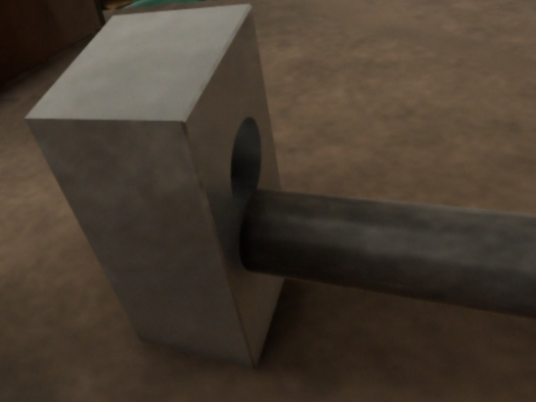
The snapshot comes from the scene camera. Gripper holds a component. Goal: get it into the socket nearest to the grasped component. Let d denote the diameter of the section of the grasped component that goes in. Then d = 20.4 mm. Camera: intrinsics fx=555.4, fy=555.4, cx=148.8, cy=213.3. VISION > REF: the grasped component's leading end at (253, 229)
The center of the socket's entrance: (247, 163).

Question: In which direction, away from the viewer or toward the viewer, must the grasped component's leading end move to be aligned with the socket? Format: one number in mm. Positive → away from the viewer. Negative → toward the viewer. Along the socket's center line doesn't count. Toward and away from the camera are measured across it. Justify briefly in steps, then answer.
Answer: Leading end at (253, 229), socket at (247, 163)
Gap along the axis ≈ 0.8 mm
Pushed straight in, it lands at (249, 229)
Its miss has a component of 8.7 px away from the viewer
Scale that way ≈ 1.35 px/mm
Offset = 8.7 / 1.35 = 6.4 mm
Final answer: -6.4

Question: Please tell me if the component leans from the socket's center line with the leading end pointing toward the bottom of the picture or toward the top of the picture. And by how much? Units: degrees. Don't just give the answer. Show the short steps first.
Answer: Leading end at (253, 229)
50 mm back along its center line: (499, 262)
If it were straight, that would be at (499, 256)
The difference has a component of 5.7 px toward the bottom of the picture
At about 5.1 px/mm, that's 5.7 / 5.1 = 1.1 mm
Its rear end leans asin(1.1 / 50) = 1° that way, so its leading end points toward the top of the picture
Final answer: 1° up
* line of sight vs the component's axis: 72°
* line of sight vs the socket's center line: 72°
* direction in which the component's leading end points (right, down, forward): [-0.87, -0.12, 0.48]
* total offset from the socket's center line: 16.5 mm
